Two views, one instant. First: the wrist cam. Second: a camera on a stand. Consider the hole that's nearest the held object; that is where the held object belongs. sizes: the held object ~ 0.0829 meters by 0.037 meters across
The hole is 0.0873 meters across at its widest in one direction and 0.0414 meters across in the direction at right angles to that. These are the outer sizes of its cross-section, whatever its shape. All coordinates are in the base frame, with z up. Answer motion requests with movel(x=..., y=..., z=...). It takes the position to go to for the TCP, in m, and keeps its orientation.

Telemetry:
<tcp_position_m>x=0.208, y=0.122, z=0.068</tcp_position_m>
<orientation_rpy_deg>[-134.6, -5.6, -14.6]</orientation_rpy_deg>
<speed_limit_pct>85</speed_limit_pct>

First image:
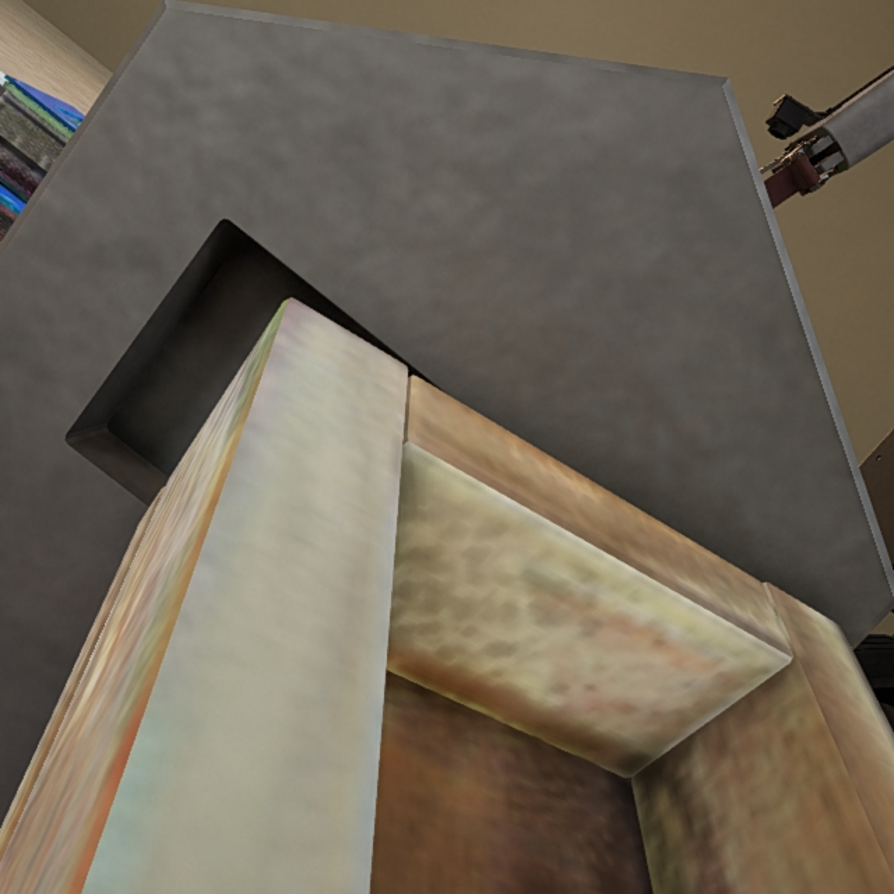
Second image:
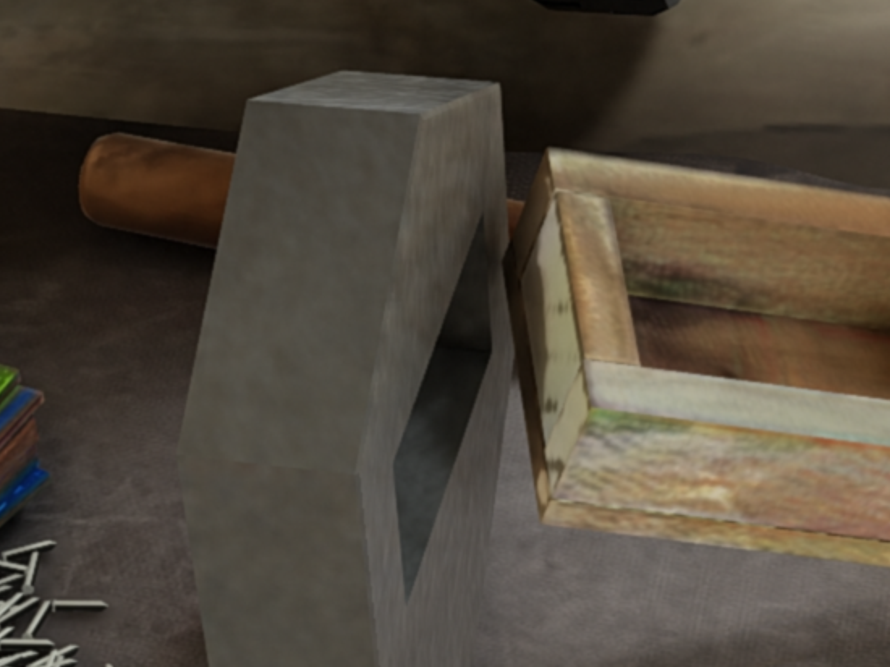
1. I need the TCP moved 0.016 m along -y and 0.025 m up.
movel(x=0.208, y=0.106, z=0.093)
